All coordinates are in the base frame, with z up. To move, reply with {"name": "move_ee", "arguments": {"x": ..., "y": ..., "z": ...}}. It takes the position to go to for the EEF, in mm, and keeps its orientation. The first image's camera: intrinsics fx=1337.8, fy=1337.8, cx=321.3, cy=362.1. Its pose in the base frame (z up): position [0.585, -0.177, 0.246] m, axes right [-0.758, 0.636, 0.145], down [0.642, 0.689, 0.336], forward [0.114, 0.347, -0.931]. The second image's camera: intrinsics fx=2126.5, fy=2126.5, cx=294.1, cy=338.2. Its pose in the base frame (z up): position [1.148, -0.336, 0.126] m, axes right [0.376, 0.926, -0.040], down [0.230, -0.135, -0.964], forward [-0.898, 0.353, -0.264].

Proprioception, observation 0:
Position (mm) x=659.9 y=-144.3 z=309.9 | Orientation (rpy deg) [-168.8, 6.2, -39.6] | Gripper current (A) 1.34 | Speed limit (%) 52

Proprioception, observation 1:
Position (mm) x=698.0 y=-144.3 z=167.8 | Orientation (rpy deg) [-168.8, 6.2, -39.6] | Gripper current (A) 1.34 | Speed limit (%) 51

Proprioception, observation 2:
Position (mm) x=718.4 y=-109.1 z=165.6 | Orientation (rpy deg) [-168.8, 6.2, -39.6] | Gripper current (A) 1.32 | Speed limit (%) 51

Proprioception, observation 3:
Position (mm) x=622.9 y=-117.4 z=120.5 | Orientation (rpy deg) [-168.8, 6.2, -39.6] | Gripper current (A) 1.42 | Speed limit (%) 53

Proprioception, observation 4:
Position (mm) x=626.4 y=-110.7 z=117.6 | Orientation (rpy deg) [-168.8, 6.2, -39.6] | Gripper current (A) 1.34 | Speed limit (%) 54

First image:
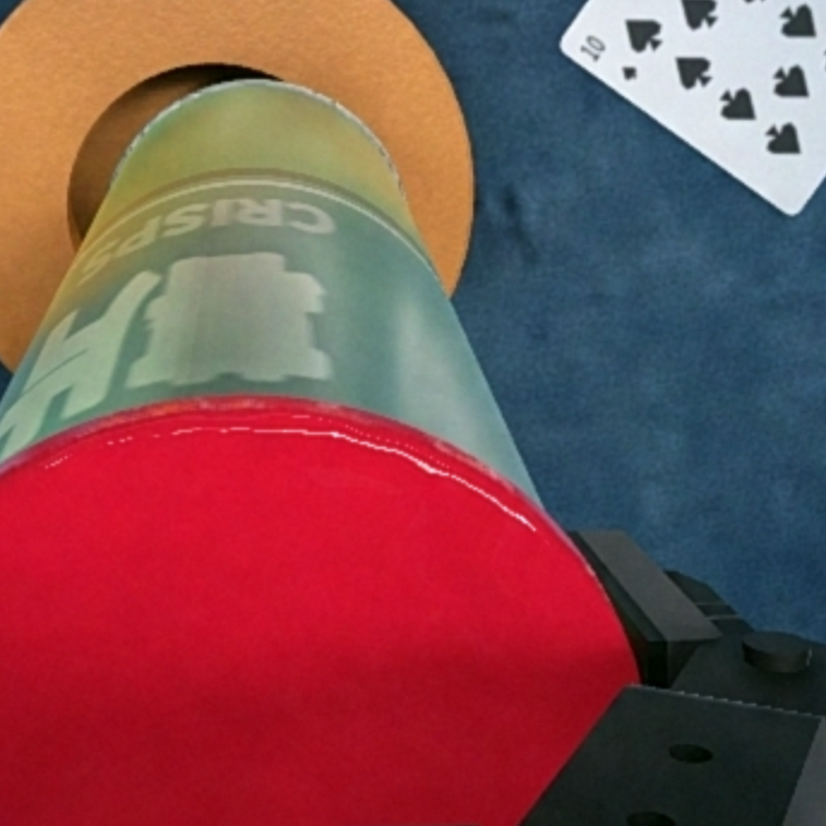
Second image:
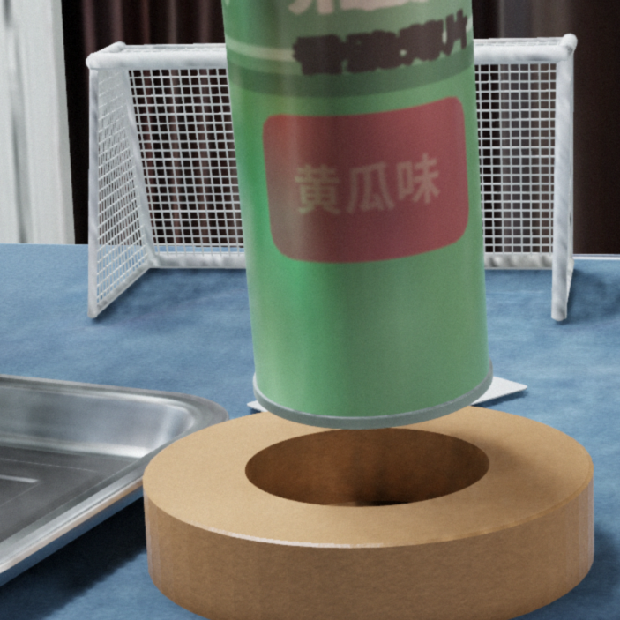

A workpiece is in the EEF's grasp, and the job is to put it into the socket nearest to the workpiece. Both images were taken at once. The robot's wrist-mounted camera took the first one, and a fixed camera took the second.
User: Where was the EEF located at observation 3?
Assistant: x=622.9 y=-117.4 z=120.5
